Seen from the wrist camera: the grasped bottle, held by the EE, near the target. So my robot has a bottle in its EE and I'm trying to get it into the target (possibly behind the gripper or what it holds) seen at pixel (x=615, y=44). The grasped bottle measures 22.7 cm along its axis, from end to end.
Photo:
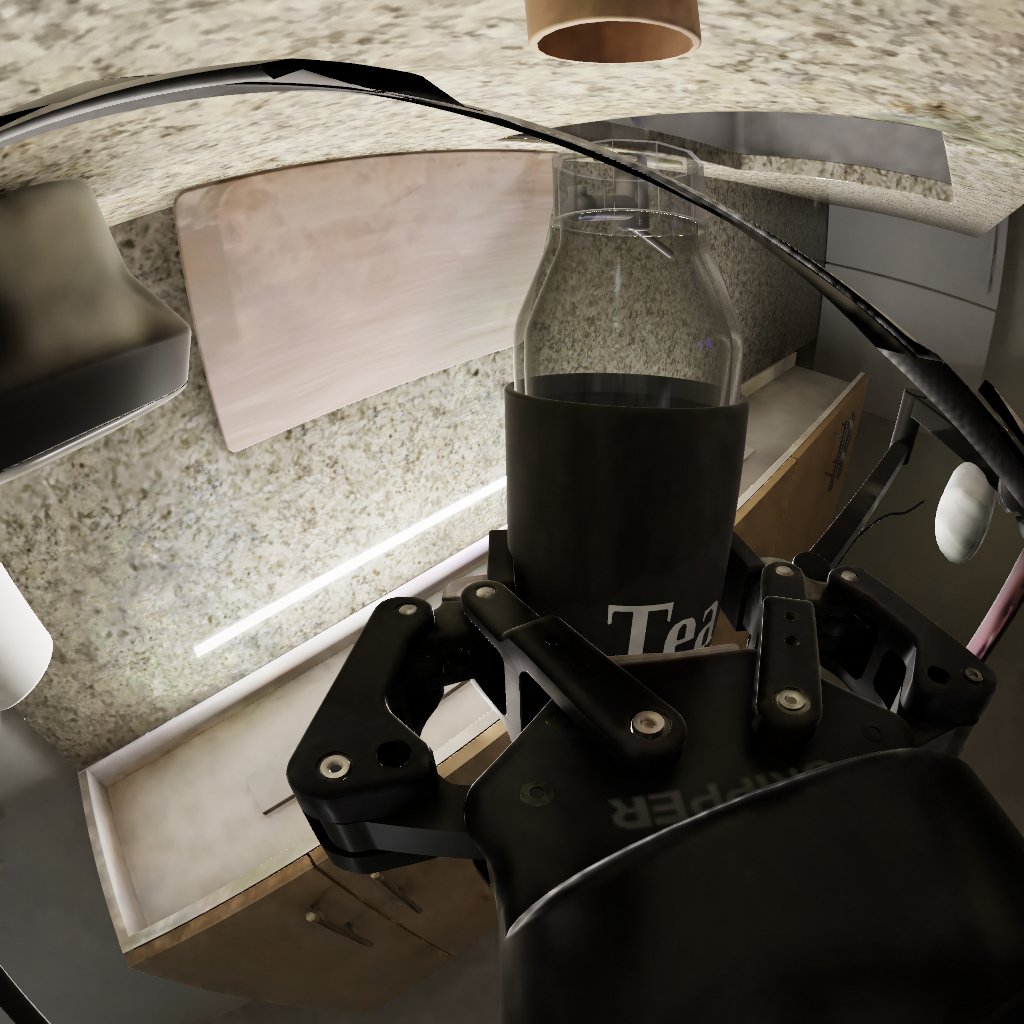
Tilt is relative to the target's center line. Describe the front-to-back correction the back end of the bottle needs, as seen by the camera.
Leaning away from the camera
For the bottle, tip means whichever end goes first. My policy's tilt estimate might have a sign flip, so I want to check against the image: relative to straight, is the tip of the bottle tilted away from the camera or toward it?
The tip is tilted away from the camera.
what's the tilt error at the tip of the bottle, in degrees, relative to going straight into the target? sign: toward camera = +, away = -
-13°
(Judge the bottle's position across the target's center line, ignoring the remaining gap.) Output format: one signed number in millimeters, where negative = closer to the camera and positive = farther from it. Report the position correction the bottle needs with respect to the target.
4.2
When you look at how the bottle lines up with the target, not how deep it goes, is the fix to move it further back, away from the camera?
Yes
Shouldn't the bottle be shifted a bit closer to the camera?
No
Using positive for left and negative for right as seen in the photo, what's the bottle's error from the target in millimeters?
-0.9 mm
